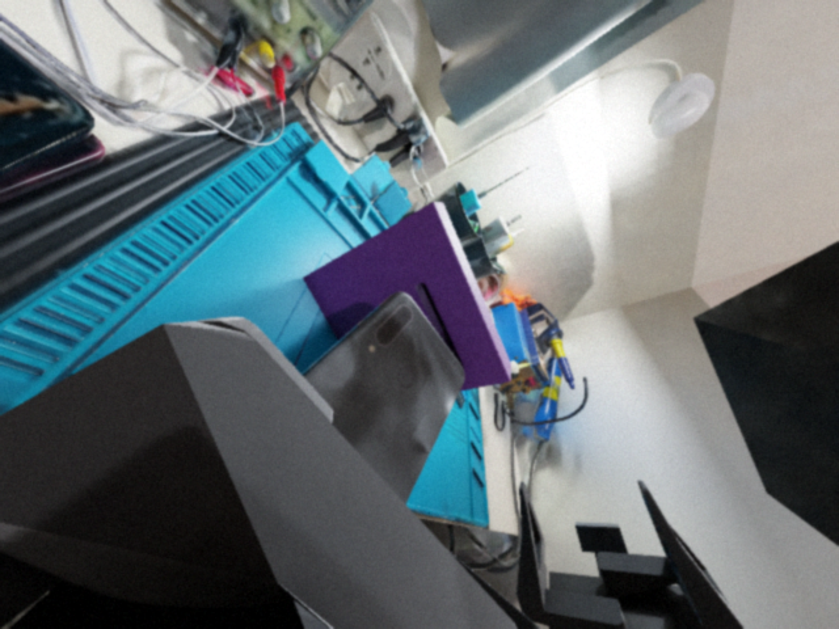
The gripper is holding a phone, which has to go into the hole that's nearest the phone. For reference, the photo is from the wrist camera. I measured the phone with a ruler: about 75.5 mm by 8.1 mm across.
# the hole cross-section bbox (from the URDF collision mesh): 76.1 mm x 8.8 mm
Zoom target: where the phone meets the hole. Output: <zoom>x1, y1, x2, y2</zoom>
<zoom>330, 240, 610, 520</zoom>
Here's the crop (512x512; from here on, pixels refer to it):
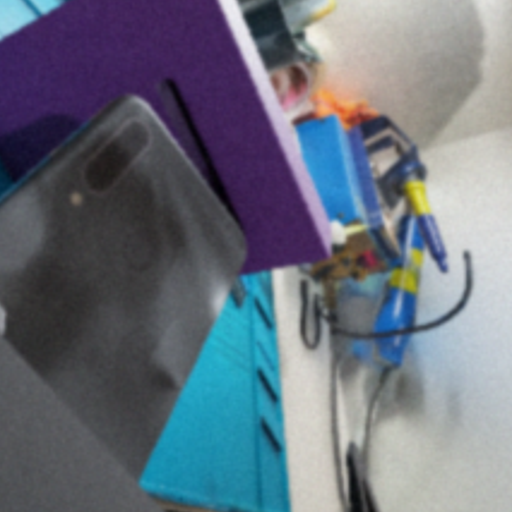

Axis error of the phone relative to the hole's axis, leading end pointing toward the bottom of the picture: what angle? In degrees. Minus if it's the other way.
-13

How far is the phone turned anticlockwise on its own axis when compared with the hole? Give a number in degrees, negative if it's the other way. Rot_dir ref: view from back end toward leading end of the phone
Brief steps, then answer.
Across its leading end, its midline runs from x=136, y=97 to x=240, y=237
Matched to the hole, that would run from x=145, y=93 to x=230, y=239
So it's rolled about 8° anticlockwise
Answer: 8

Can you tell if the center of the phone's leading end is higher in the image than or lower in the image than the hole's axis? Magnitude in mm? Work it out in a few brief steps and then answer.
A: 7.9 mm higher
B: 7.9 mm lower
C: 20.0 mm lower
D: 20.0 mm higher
Leading end at x=190, y=170, hole at x=202, y=163
Gap along the axis ≈ 23.6 mm
Pushed straight in, it lands at x=206, y=146
Its miss has a component of 17.5 px toward the top of the picture
Scale that way ≈ 2.22 px/mm
Offset = 17.5 / 2.22 = 7.9 mm
Answer: A
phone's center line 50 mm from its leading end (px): x=116, y=272
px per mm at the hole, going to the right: 2.4
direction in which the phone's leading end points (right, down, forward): [0.47, -0.54, 0.70]
